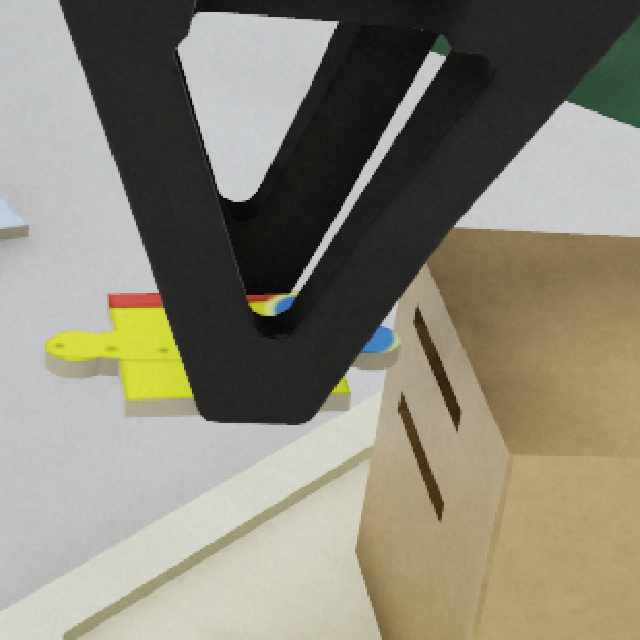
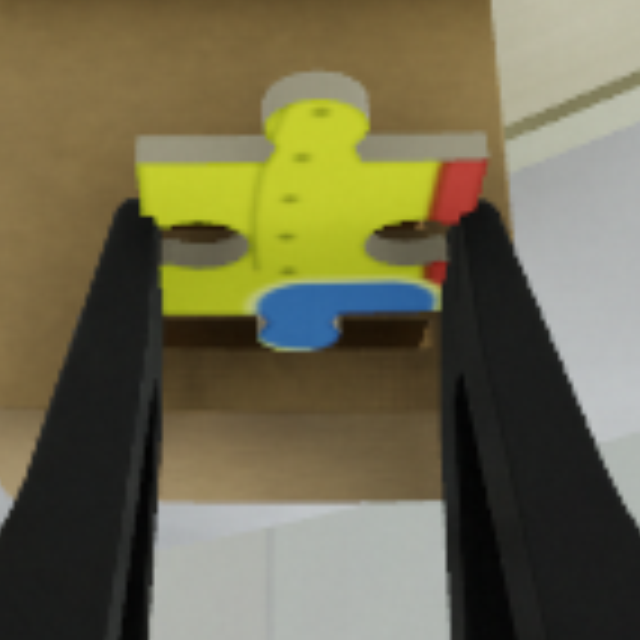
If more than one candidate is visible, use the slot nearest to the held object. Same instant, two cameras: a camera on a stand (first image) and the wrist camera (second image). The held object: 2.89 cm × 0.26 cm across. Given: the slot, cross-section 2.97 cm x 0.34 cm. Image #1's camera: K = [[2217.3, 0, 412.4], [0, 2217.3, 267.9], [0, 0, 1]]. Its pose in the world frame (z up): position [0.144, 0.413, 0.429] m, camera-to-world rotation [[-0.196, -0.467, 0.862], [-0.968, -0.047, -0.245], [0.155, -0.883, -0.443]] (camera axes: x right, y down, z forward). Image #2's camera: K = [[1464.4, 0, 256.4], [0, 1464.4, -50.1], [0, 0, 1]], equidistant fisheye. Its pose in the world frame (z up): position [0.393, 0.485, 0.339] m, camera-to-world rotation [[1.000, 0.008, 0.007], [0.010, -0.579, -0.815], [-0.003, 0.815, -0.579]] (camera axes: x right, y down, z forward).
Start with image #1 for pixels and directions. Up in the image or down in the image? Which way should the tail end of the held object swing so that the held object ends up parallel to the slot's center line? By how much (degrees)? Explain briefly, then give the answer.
Leading end at x=399, y=346
30 mm back along its center line: x=178, y=351
If it were straight, that would be at x=179, y=337
The difference has a component of 14.3 px down in the image
At about 7.56 px/mm, that's 14.3 / 7.56 = 1.9 mm
Its tail end leans asin(1.9 / 30) = 4° that way, so its leading end points up in the image
So: Up, 4°

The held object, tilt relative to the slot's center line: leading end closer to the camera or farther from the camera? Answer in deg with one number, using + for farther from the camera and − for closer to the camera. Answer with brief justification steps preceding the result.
Leading end at x=399, y=346
30 mm back along its center line: x=178, y=351
If it were straight, that would be at x=179, y=337
The difference has a component of 1.2 px farther from the camera
At about 1.09 px/mm, that's 1.2 / 1.09 = 1.1 mm
Its tail end leans asin(1.1 / 30) = 2° that way, so its leading end points closer to the camera
So: -2

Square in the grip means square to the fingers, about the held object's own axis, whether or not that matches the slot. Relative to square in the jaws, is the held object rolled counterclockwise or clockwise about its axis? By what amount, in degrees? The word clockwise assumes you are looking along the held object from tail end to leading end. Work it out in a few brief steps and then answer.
Across its leading end, its midline runs from x=398, y=354 to x=400, y=337
Square in the fingers, that would run from x=398, y=354 to x=400, y=338
So it's rolled about 1° counterclockwise
So: Counterclockwise, 1°
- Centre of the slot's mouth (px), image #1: x=436, y=365
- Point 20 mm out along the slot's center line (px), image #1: x=292, y=360
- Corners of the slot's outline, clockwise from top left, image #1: x=416, y=302, x=461, y=411, x=457, y=433, x=413, y=323
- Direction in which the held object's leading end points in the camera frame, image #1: [0.98, -0.02, 0.21]
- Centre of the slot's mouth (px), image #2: x=293, y=334
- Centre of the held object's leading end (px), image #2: x=296, y=340
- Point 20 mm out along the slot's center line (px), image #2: x=300, y=263
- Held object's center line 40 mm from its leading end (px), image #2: x=314, y=137
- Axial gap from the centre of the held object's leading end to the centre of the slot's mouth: 5.6 mm
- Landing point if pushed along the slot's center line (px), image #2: x=295, y=358
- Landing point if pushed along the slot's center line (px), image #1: x=439, y=347

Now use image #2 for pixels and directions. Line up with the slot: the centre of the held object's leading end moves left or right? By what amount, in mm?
Left, 0.4 mm
